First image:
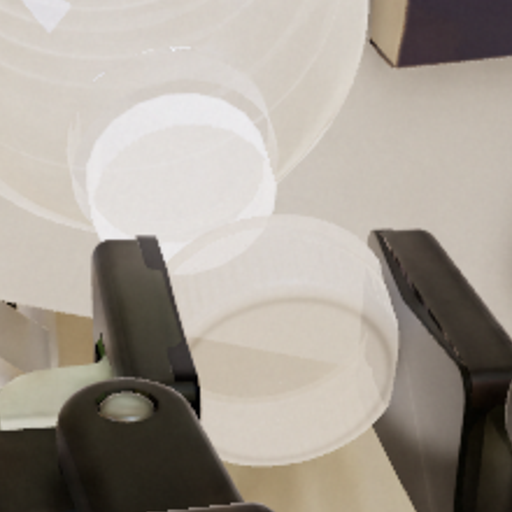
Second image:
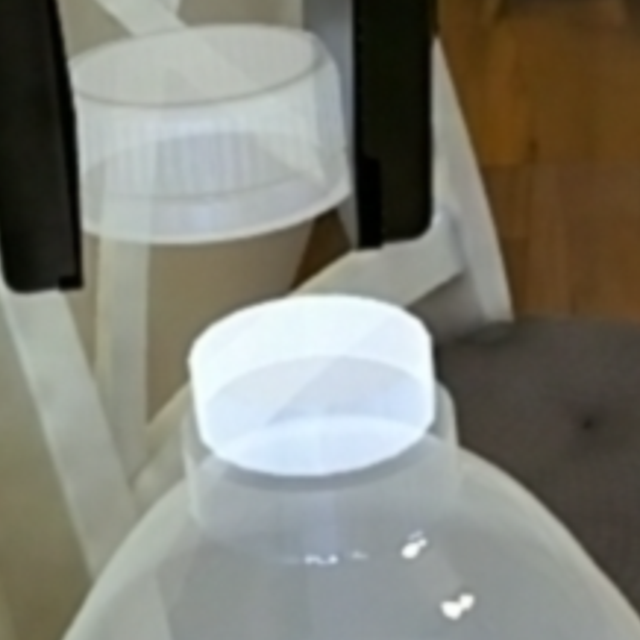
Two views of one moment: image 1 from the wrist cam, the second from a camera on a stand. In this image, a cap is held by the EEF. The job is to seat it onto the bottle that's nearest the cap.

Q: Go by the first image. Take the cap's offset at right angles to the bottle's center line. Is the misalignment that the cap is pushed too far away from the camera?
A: Yes

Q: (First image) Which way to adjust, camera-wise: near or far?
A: Near.

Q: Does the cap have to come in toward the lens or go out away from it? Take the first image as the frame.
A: in

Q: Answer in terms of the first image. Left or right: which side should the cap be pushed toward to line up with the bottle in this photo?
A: left
